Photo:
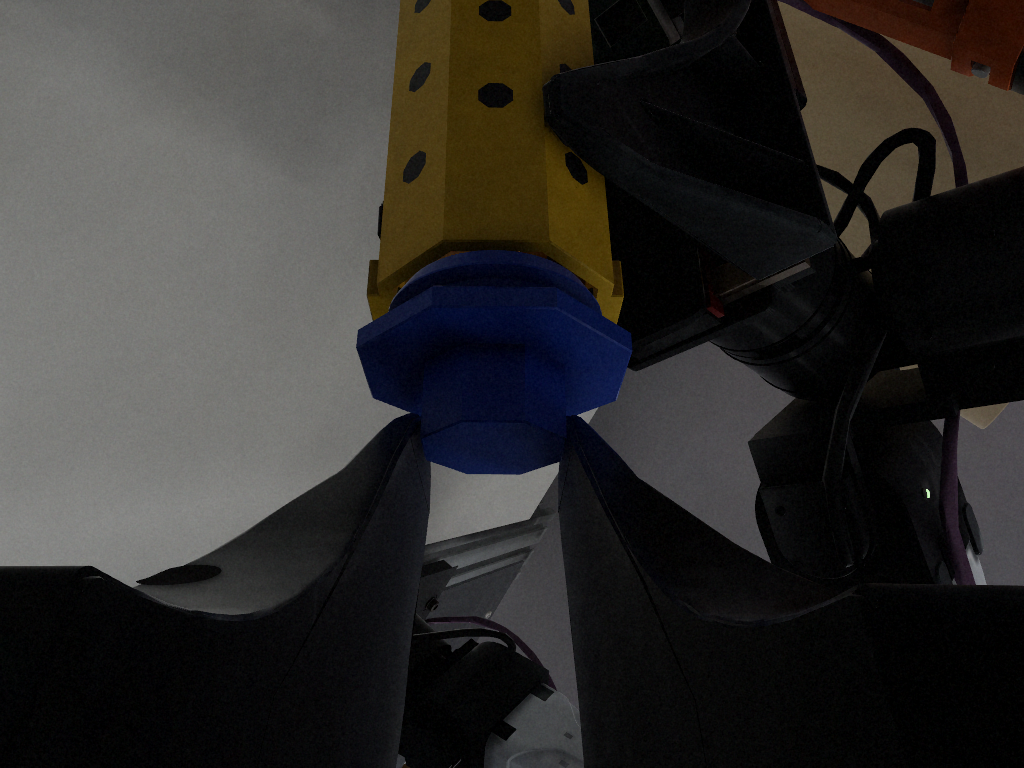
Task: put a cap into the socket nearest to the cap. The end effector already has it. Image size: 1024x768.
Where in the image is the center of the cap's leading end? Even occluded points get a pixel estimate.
[495, 304]
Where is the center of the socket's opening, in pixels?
[495, 312]
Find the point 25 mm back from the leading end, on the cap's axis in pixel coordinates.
[493, 428]
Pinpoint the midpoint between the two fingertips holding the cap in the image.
[492, 398]
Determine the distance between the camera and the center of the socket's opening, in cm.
16.2 cm
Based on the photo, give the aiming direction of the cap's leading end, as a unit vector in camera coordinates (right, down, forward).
[0.00, -0.89, 0.45]
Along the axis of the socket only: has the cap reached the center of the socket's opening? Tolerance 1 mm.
No
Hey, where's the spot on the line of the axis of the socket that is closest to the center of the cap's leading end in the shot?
[495, 341]
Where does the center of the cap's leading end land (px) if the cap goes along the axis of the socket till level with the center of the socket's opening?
[495, 274]
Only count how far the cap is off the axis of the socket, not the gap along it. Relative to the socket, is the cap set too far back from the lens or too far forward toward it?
Too far forward toward the lens, 12.9 mm.
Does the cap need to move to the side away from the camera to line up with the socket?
Yes
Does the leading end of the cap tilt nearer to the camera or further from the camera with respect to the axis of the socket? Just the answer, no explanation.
Nearer
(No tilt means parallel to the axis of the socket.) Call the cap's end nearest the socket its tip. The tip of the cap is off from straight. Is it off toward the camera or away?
toward
